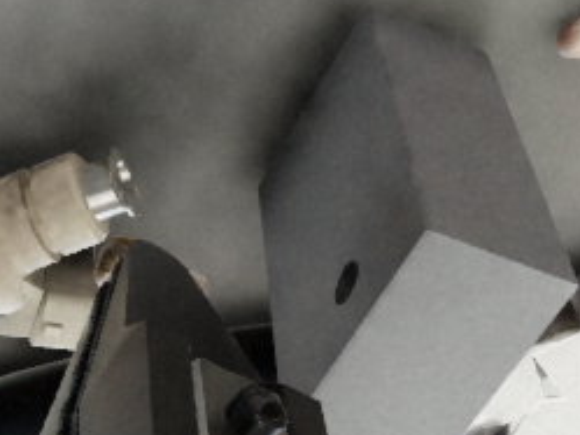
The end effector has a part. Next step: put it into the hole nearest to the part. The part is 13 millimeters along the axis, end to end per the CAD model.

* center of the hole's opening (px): (346, 282)
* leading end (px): (202, 294)
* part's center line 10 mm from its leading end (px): (131, 269)
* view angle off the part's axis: 62°
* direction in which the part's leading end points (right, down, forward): [0.84, 0.36, 0.40]
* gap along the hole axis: 15 mm
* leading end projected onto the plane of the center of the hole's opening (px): (311, 331)

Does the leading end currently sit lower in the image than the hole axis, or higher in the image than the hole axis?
lower

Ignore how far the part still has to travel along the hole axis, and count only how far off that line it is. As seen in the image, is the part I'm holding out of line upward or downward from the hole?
downward

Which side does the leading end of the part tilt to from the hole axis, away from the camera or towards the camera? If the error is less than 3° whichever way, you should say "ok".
away

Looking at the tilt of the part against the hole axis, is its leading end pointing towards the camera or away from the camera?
away

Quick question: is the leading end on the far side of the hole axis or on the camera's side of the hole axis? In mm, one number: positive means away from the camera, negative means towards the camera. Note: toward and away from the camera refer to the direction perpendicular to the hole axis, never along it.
6

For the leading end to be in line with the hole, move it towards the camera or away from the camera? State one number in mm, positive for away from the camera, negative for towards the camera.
-6
